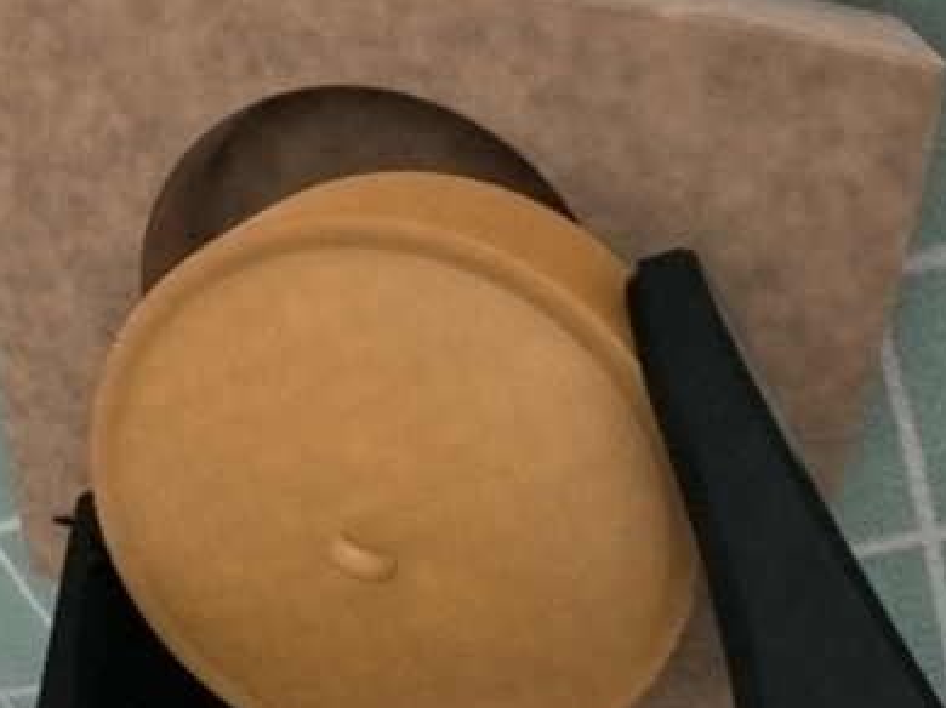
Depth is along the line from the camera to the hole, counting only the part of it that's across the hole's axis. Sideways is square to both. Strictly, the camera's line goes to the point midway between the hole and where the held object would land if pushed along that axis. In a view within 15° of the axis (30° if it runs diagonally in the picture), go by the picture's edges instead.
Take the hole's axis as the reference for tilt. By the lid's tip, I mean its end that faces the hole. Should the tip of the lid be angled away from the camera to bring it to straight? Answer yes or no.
no
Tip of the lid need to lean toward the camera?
Yes
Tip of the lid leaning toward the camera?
No
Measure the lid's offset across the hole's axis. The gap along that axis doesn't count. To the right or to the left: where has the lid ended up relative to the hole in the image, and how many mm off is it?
To the right, 13.4 mm
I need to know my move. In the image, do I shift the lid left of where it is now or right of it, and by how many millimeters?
Left of it, 13.4 mm
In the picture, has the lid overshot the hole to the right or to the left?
It has overshot to the right.
